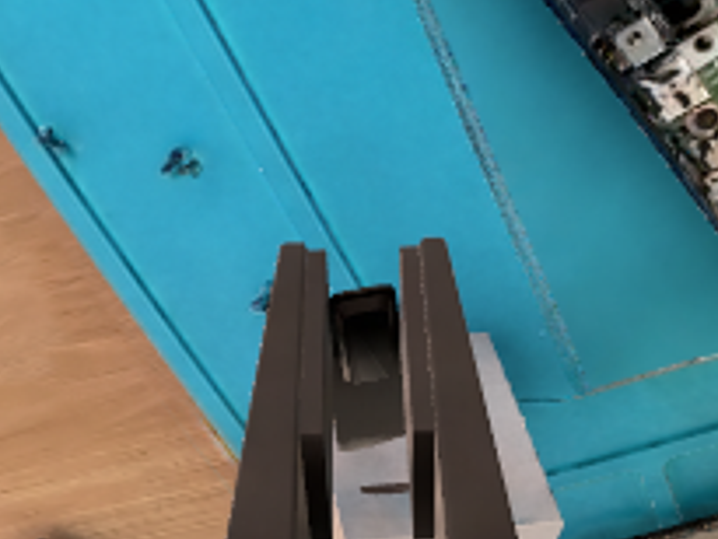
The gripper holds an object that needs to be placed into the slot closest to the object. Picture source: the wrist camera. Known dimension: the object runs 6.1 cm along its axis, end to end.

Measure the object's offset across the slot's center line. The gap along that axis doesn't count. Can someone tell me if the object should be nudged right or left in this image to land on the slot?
It should be nudged right.
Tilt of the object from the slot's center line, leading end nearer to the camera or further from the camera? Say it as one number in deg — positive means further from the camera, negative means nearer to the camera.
22
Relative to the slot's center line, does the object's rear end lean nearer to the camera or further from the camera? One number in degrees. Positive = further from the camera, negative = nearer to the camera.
-22
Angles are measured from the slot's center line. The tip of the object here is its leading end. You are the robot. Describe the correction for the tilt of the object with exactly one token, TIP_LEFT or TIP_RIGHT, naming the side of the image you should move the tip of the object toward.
TIP_LEFT
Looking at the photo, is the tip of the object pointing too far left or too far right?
It's pointing too far right.
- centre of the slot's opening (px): [398, 488]
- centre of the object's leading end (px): [374, 443]
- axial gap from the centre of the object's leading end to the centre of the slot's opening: 13.6 mm
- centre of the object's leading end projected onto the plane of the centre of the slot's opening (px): [366, 487]
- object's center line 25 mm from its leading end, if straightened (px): [391, 352]
